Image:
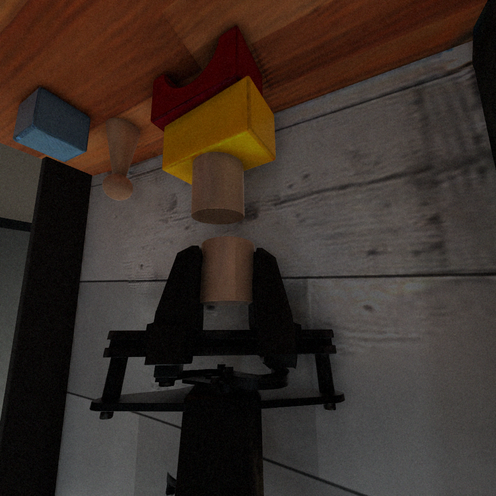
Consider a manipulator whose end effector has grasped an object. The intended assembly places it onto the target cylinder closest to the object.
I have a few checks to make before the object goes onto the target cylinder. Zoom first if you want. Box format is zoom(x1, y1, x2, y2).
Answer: zoom(130, 180, 300, 350)
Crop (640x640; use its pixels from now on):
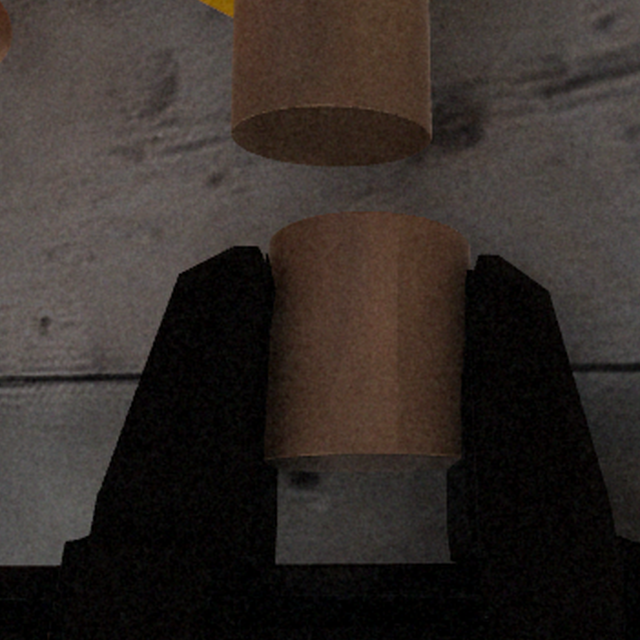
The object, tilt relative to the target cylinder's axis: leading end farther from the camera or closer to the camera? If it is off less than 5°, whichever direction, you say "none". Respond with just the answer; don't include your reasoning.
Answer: farther
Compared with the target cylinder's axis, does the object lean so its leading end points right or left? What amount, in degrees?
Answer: 1° right
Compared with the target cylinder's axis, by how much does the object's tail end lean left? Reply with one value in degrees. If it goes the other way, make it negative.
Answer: +1
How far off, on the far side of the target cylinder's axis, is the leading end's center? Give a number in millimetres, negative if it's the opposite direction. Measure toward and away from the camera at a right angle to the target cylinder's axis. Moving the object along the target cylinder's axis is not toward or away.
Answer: +2
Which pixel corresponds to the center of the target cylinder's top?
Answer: (332, 141)
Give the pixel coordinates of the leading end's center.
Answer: (370, 248)
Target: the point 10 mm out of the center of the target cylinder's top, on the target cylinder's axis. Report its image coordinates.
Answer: (332, 209)
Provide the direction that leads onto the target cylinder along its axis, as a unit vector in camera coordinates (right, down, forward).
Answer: [-0.01, -0.99, 0.16]
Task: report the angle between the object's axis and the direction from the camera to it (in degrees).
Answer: 70
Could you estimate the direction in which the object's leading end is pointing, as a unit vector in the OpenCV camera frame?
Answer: [-0.02, -0.94, 0.33]
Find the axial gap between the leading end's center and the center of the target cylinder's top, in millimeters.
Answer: 15
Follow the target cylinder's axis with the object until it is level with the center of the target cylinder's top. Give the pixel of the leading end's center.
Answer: (371, 146)
